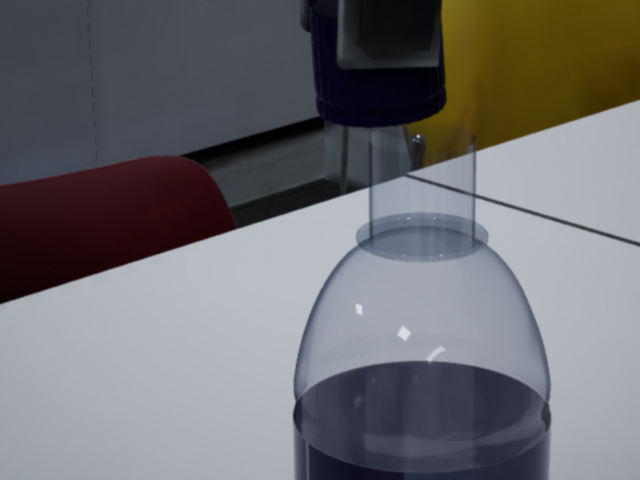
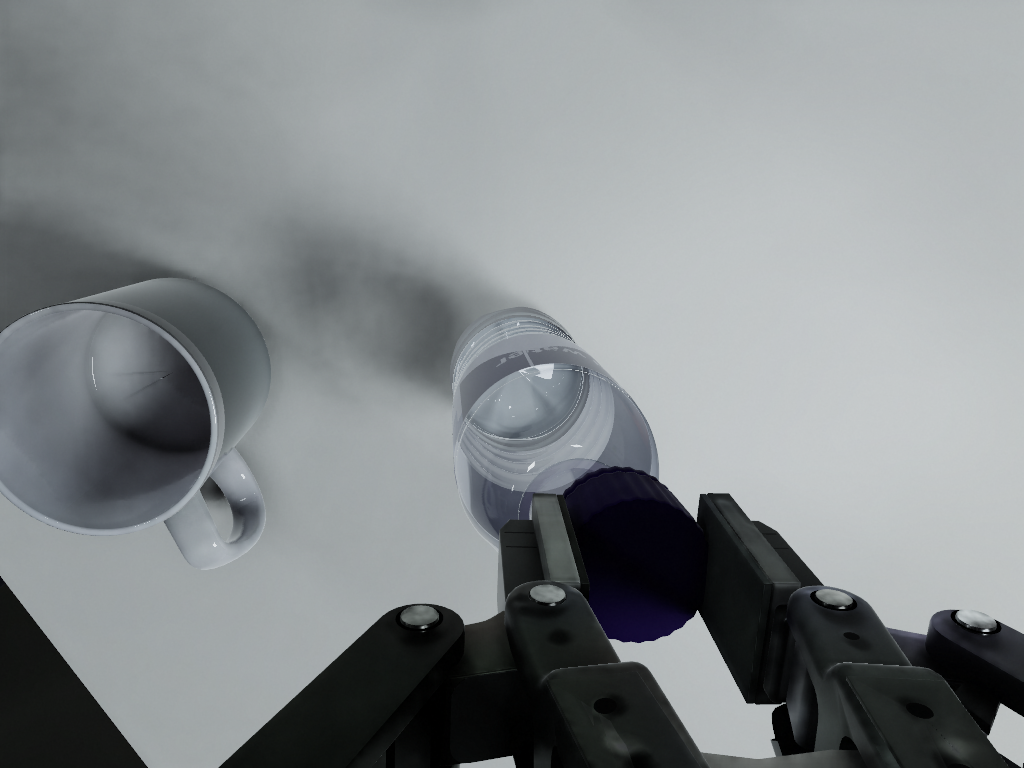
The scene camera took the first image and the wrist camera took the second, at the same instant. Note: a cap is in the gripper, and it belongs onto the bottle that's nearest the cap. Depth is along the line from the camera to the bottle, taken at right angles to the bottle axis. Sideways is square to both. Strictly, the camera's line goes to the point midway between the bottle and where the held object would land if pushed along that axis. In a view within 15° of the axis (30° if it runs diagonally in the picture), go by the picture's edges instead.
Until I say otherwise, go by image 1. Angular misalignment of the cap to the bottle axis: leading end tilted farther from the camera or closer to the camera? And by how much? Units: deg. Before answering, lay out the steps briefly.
Leading end at (381, 107)
10 mm back along its center line: (378, 66)
If it were straight, that would be at (381, 65)
The difference has a component of 0.5 px closer to the camera
At about 1.1 px/mm, that's 0.5 / 1.1 = 0.5 mm
Its tail end leans asin(0.5 / 10) = 3° that way, so its leading end points farther from the camera
Answer: farther, 3°

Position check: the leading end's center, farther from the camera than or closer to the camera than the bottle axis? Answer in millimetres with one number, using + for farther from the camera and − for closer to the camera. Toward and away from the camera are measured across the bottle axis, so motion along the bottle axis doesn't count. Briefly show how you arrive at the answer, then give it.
Image 1: leading end at (381, 107), bottle at (422, 233)
Image 2: leading end at (615, 530), bottle at (577, 516)
Let g be the gap along the axis, d the offset away from image 1's camera, and s the offset to the right in image 1
s ≈ -9.3 mm
In image 1 it looks 28.8 mm out along the axis: 0.94 g + 0.34 d = 28.8
In image 2 it looks 6.3 mm across the axis (right is positive): 0.76 d - 0.65 s = 6.3
Solving: g = 30.5 mm, d = 0.3 mm
Answer: 0.3

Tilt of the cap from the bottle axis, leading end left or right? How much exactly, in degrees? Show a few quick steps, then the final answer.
Leading end at (381, 107)
10 mm back along its center line: (378, 66)
If it were straight, that would be at (381, 65)
The difference has a component of 2.7 px left
At about 4.4 px/mm, that's 2.7 / 4.4 = 0.6 mm
Its tail end leans asin(0.6 / 10) = 3° that way, so its leading end points right
Answer: right, 3°
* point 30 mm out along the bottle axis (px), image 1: (422, 110)
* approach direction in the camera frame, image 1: [0.02, 0.94, 0.34]
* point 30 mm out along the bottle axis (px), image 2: (599, 566)
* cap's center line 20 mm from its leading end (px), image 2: (633, 563)
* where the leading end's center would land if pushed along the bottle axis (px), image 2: (590, 484)
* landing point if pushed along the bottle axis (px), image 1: (382, 232)

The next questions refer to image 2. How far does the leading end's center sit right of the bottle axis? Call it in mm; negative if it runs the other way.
6.6

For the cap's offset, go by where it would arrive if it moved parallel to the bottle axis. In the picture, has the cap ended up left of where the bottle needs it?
No
